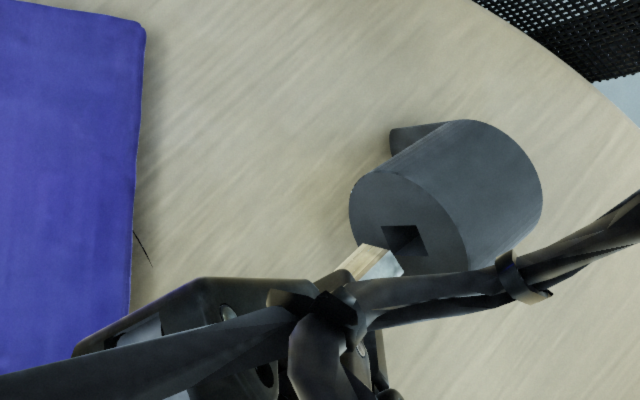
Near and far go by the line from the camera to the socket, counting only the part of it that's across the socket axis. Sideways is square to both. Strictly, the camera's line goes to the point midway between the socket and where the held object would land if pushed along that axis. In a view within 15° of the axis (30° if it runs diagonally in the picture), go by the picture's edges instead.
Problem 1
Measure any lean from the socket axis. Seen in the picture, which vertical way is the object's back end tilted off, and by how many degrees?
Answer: Down, 6.5°

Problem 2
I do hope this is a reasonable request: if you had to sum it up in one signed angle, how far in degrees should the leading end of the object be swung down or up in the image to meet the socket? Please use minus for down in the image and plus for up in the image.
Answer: -6.5°

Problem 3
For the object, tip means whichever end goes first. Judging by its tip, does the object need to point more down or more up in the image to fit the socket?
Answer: down

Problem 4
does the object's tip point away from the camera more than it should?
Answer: no

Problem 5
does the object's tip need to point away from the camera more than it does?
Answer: yes

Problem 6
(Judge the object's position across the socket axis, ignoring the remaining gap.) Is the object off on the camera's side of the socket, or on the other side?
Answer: the other side

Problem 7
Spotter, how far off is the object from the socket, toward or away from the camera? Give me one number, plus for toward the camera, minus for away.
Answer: -3.4 mm

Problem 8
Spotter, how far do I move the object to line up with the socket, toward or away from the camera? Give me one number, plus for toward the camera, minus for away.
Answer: +3.4 mm
